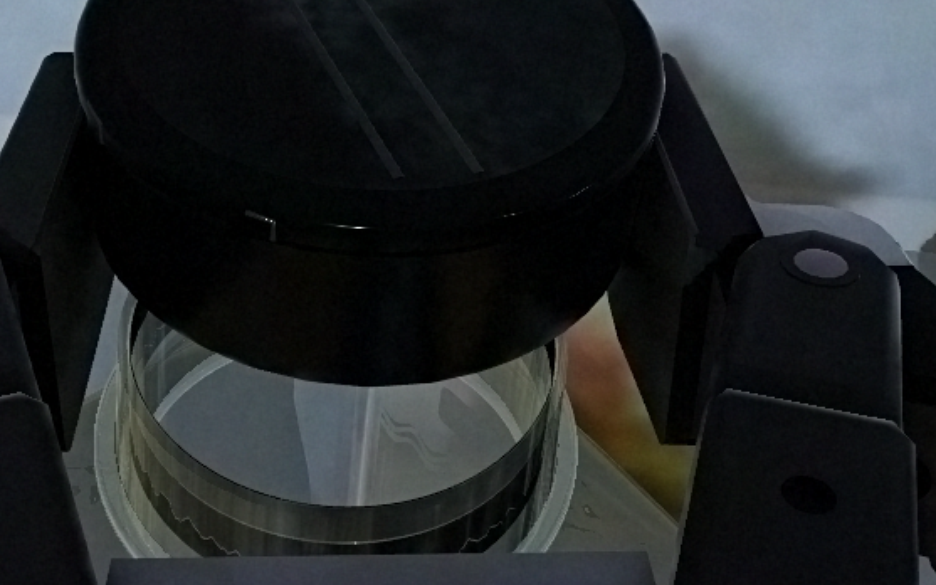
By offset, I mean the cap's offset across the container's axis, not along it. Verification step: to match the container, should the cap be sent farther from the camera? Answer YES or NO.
NO
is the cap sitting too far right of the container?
yes
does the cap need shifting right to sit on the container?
no
